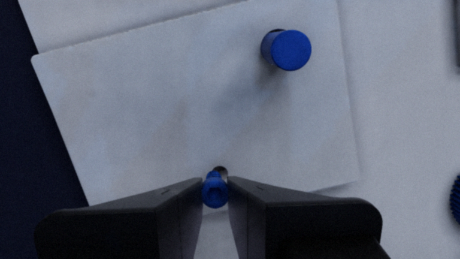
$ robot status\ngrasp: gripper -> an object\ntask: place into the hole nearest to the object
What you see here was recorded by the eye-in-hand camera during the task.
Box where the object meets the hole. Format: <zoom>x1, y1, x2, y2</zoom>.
<zoom>170, 130, 270, 230</zoom>
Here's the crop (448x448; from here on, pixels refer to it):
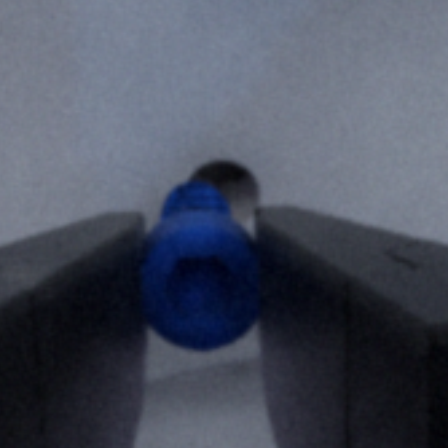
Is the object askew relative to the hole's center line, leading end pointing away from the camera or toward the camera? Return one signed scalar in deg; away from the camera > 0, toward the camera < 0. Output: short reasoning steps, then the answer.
Leading end at [196, 214]
20 mm back along its center line: [199, 266]
If it were straight, that would be at [189, 296]
The difference has a component of 29.1 px toward the camera
At about 8.8 px/mm, that's 29.1 / 8.8 = 3.3 mm
Its rear end leans asin(3.3 / 20) = 9° that way, so its leading end points away from the camera
Answer: 9
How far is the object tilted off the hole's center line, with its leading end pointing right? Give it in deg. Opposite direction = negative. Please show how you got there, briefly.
Leading end at [196, 214]
20 mm back along its center line: [199, 266]
If it were straight, that would be at [189, 296]
The difference has a component of 8.7 px right
At about 9.74 px/mm, that's 8.7 / 9.74 = 0.9 mm
Its rear end leans asin(0.9 / 20) = 3° that way, so its leading end points left
Answer: -3
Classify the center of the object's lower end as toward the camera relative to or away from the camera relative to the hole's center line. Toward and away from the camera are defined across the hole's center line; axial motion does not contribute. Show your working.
Leading end at [196, 214], hole at [221, 196]
Gap along the axis ≈ 8.4 mm
Pushed straight in, it lands at [198, 184]
Its miss has a component of 10.2 px toward the camera
Scale that way ≈ 7.55 px/mm
Offset = 10.2 / 7.55 = 1.4 mm
Answer: Toward
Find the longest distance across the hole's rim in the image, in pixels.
74 px
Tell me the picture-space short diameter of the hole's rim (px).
68 px
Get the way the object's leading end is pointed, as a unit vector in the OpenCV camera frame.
[-0.07, -0.12, 0.99]
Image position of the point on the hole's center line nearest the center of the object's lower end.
[220, 226]
